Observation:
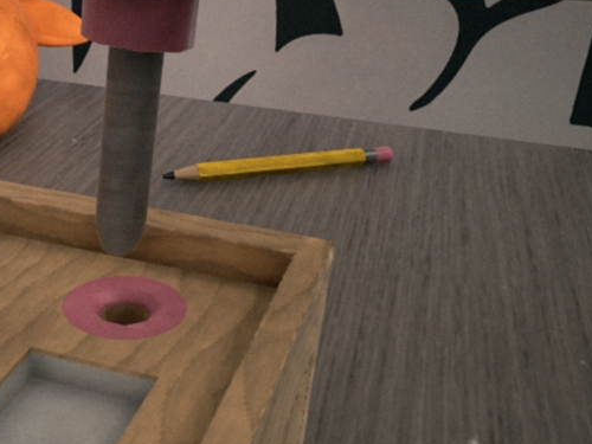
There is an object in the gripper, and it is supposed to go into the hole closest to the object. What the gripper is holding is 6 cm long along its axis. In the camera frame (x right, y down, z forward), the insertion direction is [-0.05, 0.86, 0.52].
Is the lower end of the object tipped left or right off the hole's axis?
left
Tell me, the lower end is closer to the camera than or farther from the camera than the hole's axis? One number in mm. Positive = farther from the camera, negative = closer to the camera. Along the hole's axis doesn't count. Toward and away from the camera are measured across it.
-7.3
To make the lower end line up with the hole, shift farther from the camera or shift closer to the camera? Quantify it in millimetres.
farther, 7.3 mm
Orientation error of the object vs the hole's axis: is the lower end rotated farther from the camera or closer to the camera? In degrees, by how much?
closer, 4.9°
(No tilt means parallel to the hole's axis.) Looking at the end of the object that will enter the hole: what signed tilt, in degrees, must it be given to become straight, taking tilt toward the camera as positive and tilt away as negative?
-4.9°
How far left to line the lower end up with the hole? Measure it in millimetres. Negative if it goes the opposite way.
-1.2
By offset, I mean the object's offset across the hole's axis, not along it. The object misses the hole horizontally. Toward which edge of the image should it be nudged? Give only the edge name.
right
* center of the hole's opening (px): [124, 305]
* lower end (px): [118, 250]
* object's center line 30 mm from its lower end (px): [135, 56]
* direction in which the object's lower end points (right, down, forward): [-0.12, 0.89, 0.43]
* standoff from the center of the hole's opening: 14.7 mm
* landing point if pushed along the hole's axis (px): [117, 327]
